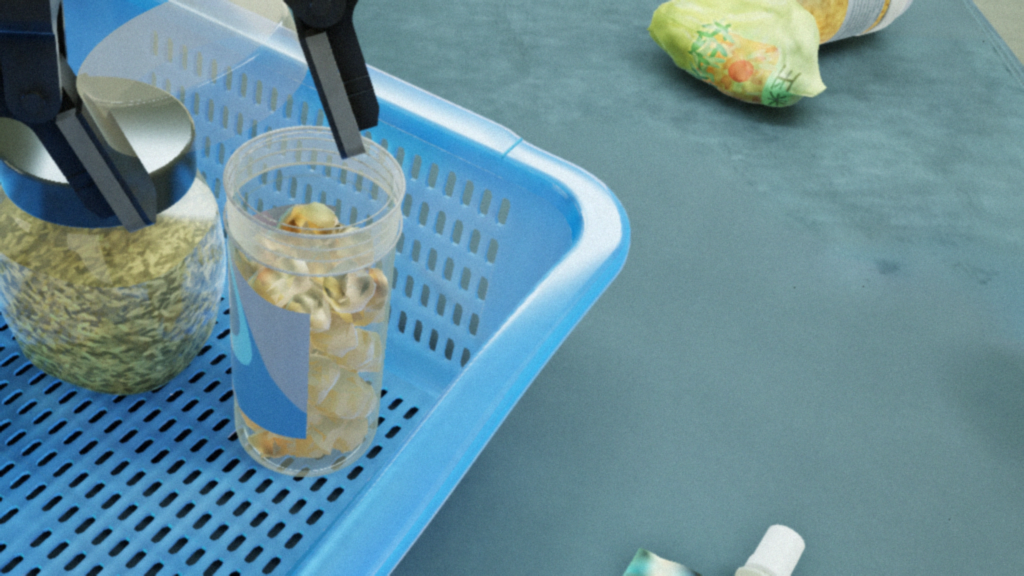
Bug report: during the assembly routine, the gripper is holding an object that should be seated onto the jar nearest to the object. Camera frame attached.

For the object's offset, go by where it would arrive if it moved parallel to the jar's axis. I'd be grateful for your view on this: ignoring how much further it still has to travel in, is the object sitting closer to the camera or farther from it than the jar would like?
closer

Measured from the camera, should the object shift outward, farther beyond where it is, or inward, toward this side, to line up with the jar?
Outward

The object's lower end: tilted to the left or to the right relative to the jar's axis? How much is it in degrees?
21.7 deg right

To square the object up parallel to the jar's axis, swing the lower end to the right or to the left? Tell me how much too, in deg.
21.7 deg left

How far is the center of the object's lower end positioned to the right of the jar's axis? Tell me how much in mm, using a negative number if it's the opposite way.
-29.6

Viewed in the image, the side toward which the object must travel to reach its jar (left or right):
Right

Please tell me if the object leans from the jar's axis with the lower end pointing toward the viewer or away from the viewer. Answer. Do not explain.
toward

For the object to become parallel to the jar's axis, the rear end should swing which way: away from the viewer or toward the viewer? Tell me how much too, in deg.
4.7 deg toward

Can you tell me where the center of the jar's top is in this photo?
[315, 177]

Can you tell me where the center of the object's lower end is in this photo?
[206, 91]

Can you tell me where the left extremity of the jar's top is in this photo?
[222, 175]

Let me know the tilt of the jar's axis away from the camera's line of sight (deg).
52.2

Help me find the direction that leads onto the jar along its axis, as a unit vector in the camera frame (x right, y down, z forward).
[-0.15, 0.73, 0.67]

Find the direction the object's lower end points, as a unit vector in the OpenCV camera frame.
[0.24, 0.72, 0.65]

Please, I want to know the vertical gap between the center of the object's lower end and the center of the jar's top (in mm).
46.6

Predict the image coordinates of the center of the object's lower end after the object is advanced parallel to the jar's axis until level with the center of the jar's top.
[212, 231]

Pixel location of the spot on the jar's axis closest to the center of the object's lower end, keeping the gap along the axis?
[320, 43]
